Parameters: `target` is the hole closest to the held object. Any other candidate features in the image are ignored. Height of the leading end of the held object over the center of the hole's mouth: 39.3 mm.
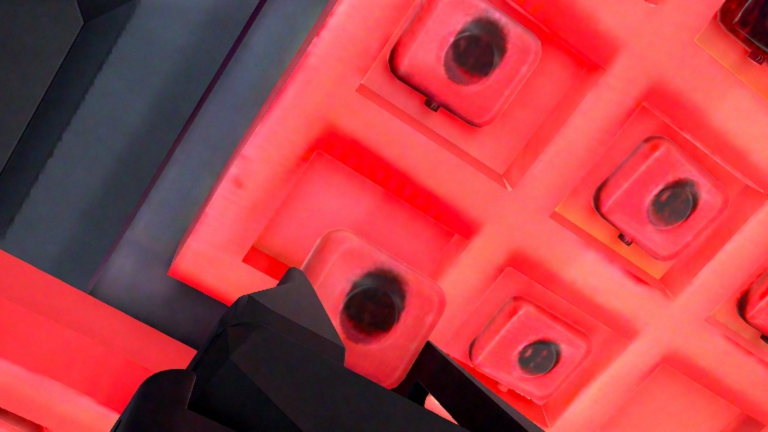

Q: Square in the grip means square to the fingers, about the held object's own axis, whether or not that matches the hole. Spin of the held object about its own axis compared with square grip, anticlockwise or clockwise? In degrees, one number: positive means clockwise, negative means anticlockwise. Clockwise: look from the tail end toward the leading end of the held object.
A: +1.2

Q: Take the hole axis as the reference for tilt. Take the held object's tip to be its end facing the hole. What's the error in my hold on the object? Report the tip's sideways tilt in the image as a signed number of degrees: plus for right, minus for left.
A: -11.5°

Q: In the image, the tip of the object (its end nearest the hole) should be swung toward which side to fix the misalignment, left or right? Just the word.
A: right

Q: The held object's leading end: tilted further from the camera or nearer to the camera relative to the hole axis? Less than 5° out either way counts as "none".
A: Further

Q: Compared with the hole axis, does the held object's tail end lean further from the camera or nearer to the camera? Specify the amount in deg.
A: 16.2° nearer

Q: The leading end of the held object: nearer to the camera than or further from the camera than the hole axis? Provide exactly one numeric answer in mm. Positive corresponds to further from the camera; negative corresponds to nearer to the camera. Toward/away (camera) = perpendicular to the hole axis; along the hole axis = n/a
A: -3.1

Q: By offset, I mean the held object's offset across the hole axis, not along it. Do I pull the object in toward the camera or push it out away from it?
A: Push it out away from the camera, 3.1 mm.

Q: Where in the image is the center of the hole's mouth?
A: (356, 251)

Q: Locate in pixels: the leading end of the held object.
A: (359, 306)

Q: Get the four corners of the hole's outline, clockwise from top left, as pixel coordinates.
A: (317, 147), (471, 242), (391, 342), (240, 261)

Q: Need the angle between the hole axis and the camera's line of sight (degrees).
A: 27.6

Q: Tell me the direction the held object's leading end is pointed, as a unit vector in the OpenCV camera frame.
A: [-0.25, -0.13, 0.96]

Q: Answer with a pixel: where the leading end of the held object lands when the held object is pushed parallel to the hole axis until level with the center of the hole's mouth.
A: (354, 243)
